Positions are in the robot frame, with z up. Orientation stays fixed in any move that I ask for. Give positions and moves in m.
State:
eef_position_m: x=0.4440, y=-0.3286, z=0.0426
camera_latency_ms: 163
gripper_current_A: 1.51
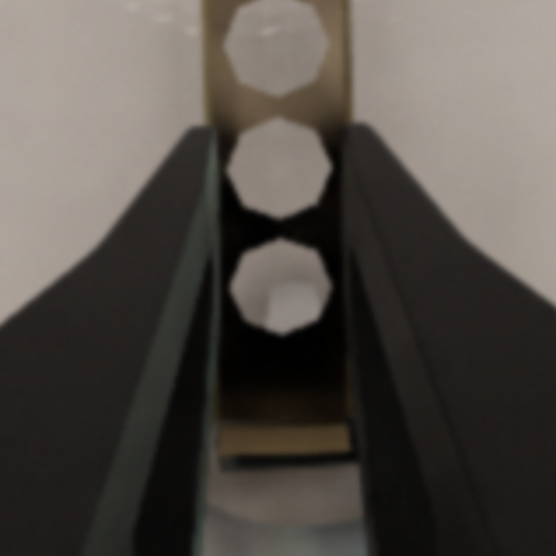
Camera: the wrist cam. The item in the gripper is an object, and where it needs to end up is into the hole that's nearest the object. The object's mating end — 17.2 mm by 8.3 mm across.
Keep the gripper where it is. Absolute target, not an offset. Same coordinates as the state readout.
x=0.4440, y=-0.3286, z=0.0426
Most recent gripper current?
1.51 A
